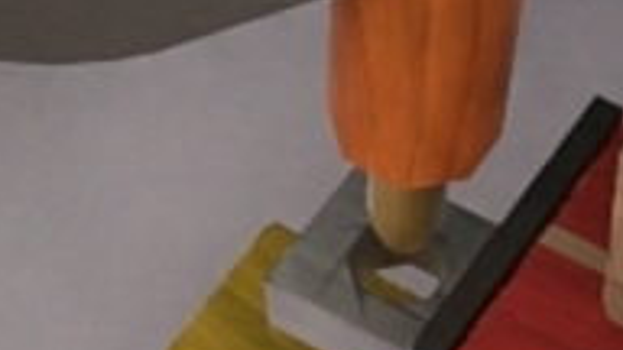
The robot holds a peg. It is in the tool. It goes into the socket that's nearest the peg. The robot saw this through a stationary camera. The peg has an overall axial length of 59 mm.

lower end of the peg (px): (402,239)
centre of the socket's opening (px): (401,260)
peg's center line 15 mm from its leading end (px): (413,128)
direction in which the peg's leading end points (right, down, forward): [-0.17, 0.47, 0.87]
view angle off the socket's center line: 36°
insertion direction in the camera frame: [-0.10, 0.47, 0.88]
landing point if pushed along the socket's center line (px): (403,261)
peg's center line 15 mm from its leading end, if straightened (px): (400,127)

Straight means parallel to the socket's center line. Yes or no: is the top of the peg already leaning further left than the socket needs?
no

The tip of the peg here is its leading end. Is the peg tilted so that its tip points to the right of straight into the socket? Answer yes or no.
no
